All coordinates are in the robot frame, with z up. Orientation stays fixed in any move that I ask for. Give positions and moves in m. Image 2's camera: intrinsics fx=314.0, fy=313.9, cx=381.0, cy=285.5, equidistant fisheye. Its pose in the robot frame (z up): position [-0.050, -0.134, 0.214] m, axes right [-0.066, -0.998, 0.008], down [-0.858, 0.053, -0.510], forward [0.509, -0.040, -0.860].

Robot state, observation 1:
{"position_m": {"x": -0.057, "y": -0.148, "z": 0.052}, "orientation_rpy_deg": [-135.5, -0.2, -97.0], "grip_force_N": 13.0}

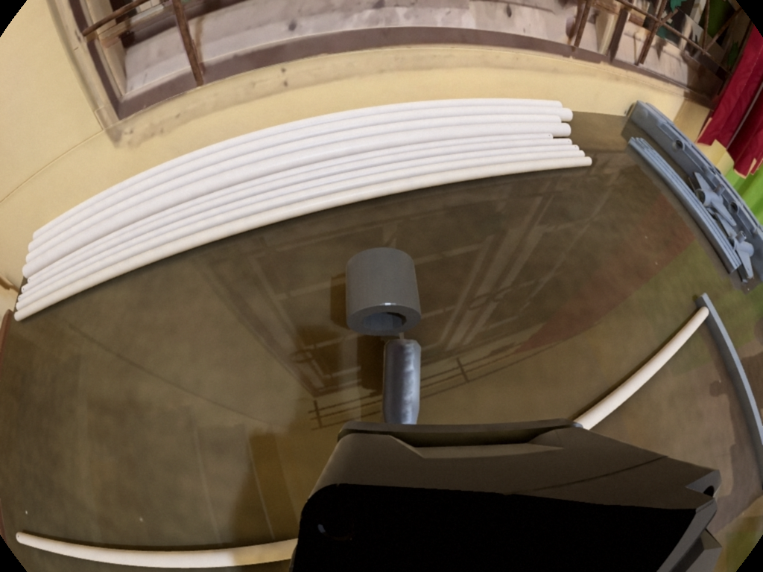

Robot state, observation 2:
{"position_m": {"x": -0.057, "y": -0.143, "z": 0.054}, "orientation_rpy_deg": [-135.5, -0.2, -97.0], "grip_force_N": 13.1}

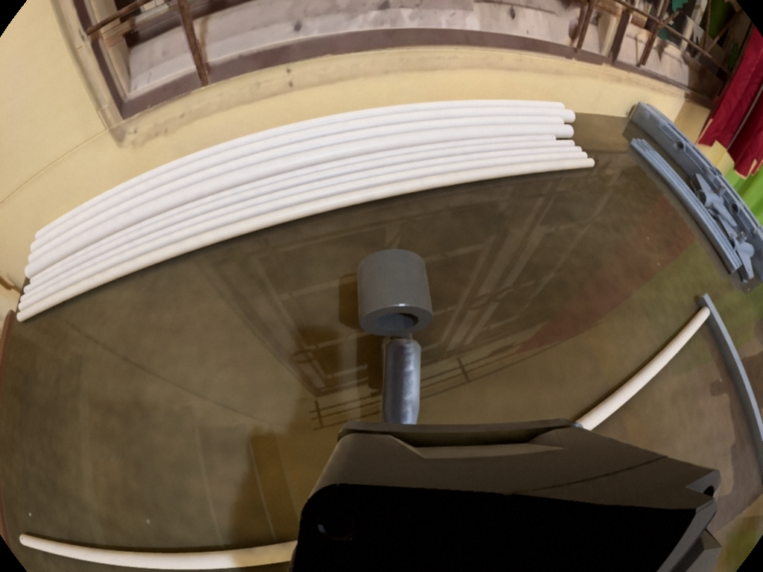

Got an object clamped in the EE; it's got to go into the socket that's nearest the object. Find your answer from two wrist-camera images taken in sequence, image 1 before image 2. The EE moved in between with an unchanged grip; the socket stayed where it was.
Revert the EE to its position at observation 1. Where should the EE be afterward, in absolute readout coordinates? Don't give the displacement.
{"x": -0.057, "y": -0.148, "z": 0.052}

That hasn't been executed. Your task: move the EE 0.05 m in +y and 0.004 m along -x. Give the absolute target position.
{"x": -0.061, "y": -0.093, "z": 0.054}
